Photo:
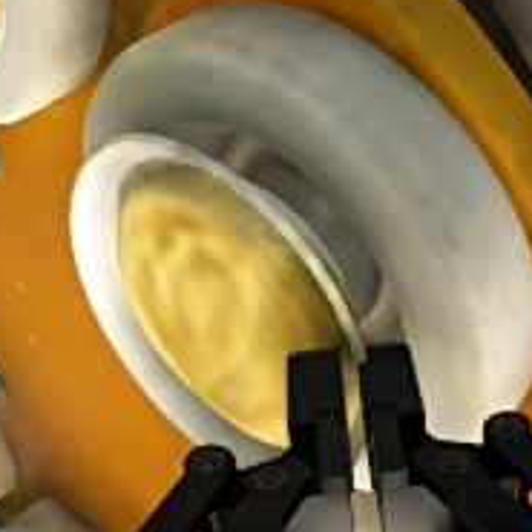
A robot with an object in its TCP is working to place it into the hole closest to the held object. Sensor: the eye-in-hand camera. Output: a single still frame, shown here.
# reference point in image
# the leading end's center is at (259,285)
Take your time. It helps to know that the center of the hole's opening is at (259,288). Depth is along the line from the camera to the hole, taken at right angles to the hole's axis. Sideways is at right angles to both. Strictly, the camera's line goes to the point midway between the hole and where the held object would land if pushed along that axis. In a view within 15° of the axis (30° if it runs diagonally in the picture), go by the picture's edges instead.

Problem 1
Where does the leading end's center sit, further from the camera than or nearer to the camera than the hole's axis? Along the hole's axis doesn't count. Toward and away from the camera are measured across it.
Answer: Nearer
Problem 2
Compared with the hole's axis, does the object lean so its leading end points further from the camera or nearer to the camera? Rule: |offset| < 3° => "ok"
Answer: ok
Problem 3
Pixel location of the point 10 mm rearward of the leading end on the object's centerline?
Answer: (223,312)
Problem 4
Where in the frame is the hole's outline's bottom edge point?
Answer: (371,431)
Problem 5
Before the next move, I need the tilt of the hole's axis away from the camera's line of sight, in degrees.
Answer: 58
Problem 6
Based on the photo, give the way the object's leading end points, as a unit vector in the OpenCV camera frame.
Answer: [0.65, -0.34, 0.68]
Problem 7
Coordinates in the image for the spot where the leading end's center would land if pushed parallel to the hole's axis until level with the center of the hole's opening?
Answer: (268,278)
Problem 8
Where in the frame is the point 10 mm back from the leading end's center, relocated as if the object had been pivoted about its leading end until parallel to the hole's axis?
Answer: (222,312)
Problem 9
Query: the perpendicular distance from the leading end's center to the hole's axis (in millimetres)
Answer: 4.7
